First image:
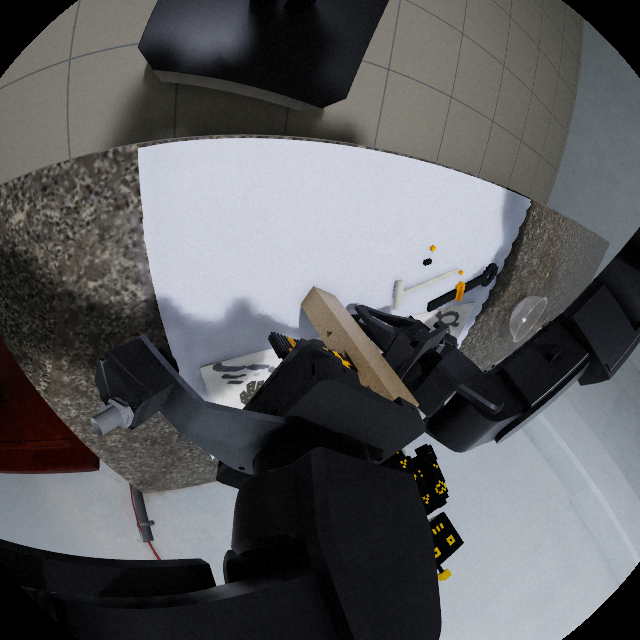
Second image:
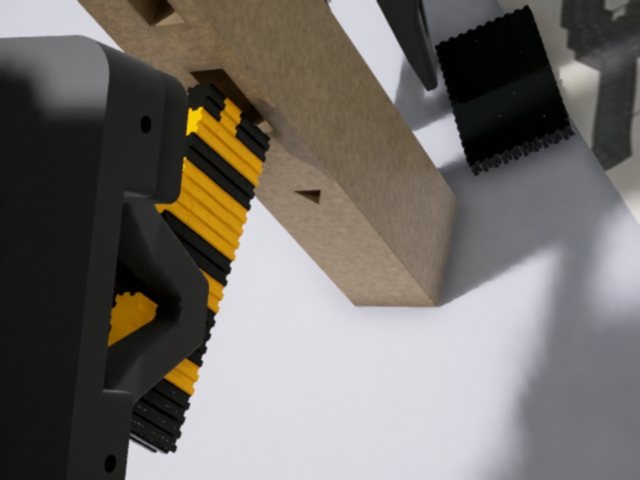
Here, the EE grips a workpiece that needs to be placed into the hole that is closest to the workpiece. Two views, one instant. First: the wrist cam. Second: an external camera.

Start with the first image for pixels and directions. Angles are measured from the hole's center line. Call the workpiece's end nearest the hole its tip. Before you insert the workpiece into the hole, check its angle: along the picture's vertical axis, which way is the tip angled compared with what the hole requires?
Down
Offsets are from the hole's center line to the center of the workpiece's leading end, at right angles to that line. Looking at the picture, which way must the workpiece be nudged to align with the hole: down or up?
Up
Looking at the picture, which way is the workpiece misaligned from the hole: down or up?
Down
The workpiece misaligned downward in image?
Yes
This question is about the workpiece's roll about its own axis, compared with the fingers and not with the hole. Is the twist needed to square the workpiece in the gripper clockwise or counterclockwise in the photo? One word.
clockwise
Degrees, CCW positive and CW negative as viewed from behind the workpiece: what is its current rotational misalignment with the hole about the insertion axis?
7°
